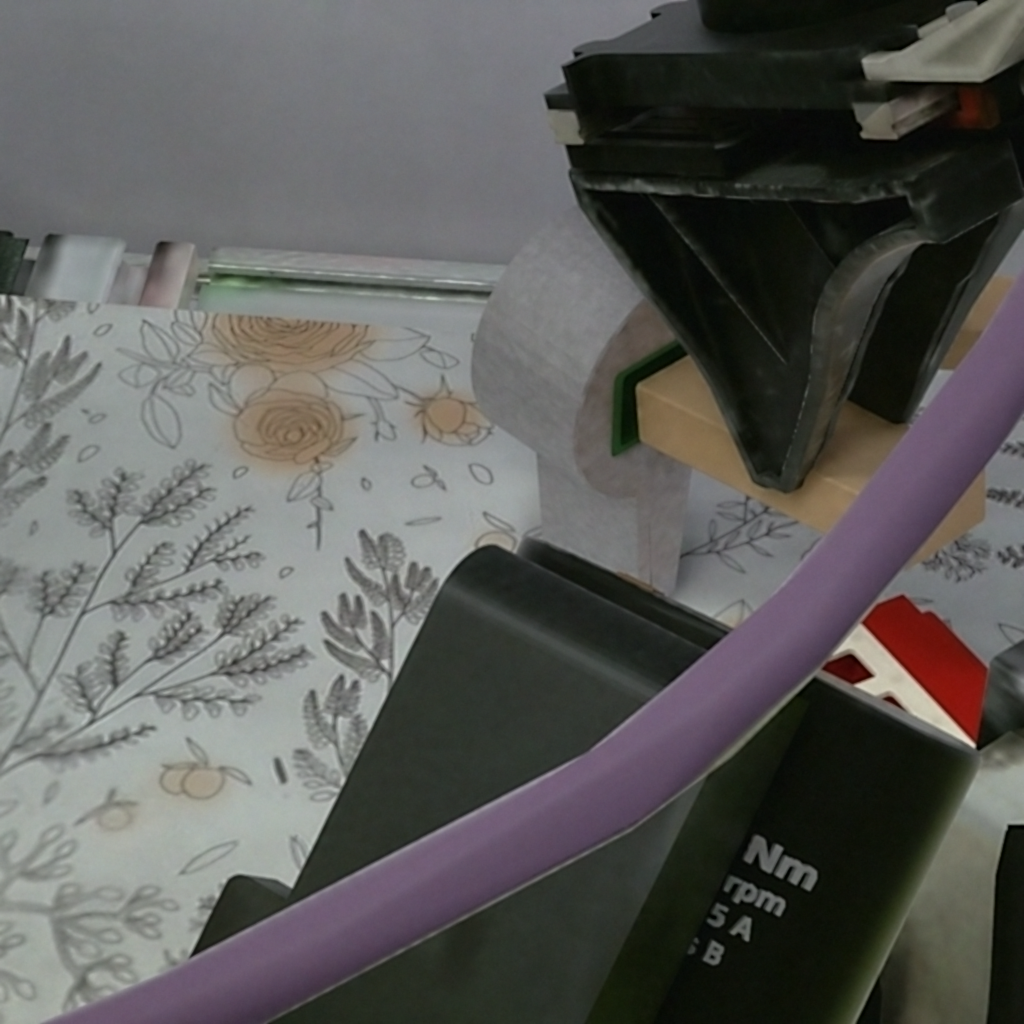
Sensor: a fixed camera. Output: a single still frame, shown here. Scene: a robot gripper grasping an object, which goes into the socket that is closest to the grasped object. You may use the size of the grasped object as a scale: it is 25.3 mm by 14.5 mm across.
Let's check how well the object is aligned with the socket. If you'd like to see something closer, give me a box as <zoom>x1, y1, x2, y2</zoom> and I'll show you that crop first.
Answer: <zoom>494, 240, 1024, 770</zoom>
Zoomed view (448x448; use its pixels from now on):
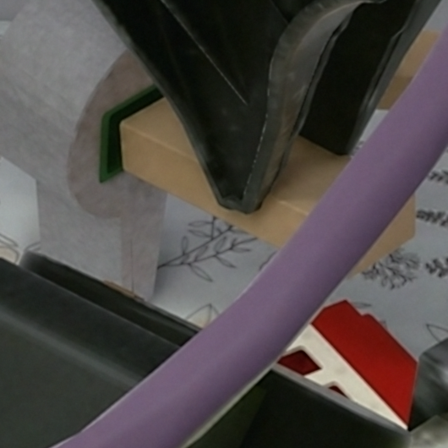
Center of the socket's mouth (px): [150, 120]
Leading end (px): [156, 125]
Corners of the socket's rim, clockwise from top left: [109, 115], [193, 65], [189, 125], [106, 175]
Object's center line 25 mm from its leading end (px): [227, 160]
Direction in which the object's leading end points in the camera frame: [-0.66, -0.36, 0.65]
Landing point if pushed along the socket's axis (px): [148, 120]
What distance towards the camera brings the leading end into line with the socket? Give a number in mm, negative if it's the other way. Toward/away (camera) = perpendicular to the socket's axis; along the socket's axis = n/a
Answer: -1
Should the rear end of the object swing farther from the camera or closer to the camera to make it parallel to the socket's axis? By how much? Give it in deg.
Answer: 8 degrees farther
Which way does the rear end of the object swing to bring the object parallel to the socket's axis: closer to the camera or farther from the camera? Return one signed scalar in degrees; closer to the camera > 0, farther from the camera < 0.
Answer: -8
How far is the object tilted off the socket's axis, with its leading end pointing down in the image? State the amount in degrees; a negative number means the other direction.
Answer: 6
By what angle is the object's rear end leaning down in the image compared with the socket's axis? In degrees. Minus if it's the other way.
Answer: -6
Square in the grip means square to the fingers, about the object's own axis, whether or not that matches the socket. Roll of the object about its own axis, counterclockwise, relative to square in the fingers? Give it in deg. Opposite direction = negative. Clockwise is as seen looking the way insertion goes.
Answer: -1
